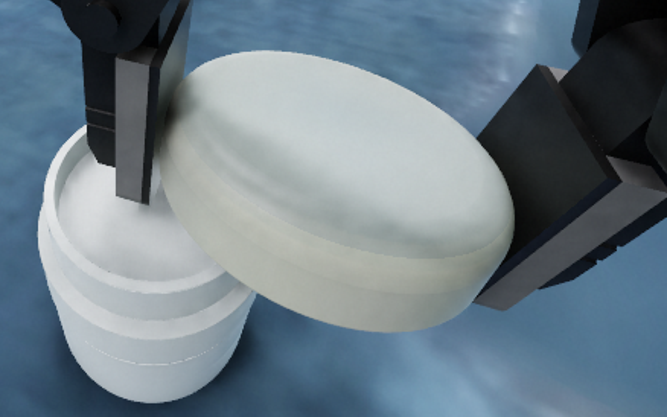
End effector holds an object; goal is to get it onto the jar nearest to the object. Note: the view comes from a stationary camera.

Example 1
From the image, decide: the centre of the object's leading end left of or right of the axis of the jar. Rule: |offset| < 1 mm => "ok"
right

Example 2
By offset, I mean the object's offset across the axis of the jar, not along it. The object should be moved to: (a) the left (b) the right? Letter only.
a

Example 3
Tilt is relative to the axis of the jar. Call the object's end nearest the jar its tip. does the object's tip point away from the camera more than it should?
no

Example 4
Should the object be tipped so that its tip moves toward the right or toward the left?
Its tip should move toward the right.

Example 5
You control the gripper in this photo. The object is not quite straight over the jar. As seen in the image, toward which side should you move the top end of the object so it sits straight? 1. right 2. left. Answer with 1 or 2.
2

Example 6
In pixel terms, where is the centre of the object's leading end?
(308, 179)

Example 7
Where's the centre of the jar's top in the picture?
(155, 179)

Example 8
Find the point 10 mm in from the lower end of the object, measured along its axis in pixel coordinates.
(325, 135)

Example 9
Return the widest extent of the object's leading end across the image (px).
349 px

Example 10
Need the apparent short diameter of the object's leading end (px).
200 px

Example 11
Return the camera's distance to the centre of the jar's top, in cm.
9.2 cm

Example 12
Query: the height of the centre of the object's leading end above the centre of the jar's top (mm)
8 mm

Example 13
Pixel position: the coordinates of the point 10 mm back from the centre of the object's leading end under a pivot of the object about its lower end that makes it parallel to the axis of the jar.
(322, 142)

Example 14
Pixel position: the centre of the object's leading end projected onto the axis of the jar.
(156, 154)

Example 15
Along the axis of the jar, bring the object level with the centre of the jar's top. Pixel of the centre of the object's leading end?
(300, 204)

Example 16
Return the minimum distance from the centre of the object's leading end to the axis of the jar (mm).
28 mm
